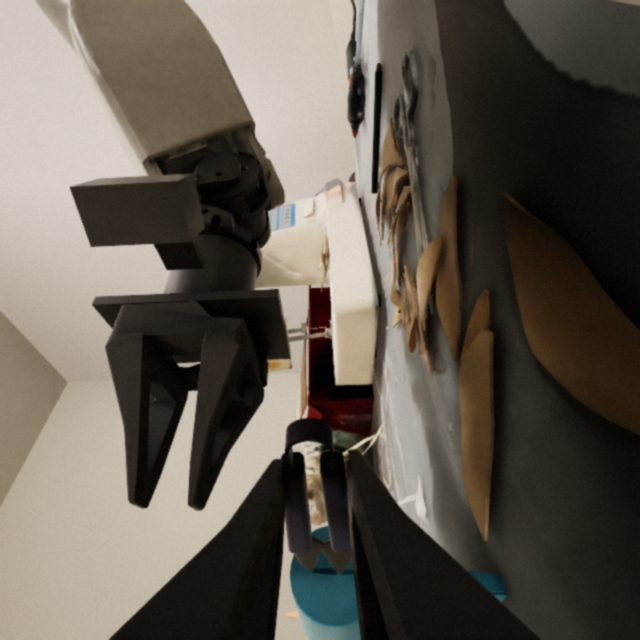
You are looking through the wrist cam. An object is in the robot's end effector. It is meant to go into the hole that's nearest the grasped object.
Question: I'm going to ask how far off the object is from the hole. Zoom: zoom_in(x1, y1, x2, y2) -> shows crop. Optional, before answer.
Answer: zoom_in(270, 490, 410, 630)
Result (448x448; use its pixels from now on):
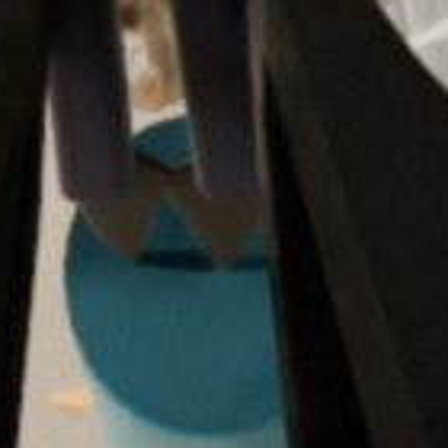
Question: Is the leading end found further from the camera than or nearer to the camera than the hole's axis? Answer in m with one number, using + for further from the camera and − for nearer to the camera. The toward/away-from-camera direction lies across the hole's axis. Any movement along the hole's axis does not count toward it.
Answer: -0.0050
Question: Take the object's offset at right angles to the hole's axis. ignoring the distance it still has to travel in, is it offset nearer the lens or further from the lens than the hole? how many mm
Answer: nearer the lens, 5.0 mm
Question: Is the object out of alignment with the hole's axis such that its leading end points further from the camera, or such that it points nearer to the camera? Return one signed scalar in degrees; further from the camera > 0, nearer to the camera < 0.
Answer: 0
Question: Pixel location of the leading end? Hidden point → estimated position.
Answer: (177, 267)
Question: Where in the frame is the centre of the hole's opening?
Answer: (203, 260)
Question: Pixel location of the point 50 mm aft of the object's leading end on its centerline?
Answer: (157, 99)
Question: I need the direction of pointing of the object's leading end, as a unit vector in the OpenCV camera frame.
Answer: [0.05, 0.78, 0.62]
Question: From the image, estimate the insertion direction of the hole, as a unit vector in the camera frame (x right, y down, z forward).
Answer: [0.05, 0.78, 0.62]
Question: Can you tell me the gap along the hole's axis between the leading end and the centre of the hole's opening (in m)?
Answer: 0.0144 m
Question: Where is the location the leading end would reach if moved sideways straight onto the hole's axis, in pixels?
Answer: (201, 221)
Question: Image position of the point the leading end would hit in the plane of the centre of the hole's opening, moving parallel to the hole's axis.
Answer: (181, 304)
